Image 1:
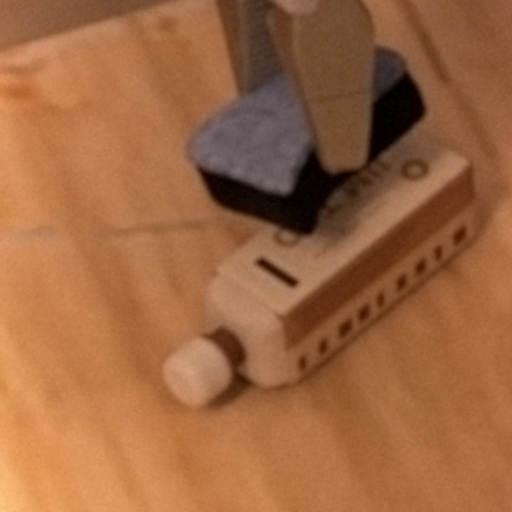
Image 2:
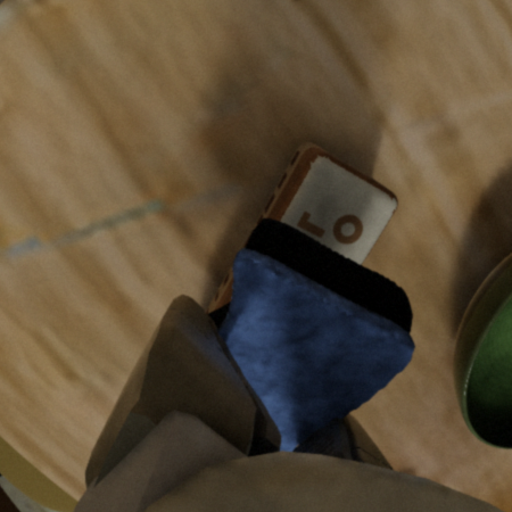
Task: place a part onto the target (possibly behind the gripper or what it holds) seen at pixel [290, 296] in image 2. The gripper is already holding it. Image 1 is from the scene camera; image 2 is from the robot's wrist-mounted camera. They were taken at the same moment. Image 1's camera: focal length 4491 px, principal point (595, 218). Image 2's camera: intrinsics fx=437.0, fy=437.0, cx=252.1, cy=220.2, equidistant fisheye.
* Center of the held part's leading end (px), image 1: (320, 157)
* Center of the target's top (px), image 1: (343, 212)
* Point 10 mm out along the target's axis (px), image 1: (342, 199)
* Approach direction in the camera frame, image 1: [0.03, 0.69, 0.72]
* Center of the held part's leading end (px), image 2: (277, 334)
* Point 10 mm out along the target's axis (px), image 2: (292, 304)
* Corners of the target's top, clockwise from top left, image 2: (319, 158), (398, 203), (265, 403), (193, 373)
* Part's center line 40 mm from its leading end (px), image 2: (254, 388)
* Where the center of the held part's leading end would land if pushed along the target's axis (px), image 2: (272, 296)
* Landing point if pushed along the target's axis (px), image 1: (325, 209)

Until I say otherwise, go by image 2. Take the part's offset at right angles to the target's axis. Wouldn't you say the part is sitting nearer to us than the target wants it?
Yes

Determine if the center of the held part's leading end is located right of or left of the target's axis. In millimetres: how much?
Left, 10.0 mm

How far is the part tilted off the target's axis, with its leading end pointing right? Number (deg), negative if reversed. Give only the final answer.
+16

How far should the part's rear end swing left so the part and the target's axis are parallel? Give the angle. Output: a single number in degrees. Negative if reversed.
-16

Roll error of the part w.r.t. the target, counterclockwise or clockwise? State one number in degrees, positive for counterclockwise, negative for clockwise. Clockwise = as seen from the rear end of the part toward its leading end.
+1

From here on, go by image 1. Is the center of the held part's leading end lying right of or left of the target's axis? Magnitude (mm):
Left, 9.5 mm

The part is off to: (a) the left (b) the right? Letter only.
a

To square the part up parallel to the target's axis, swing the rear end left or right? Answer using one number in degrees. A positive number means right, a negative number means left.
+16
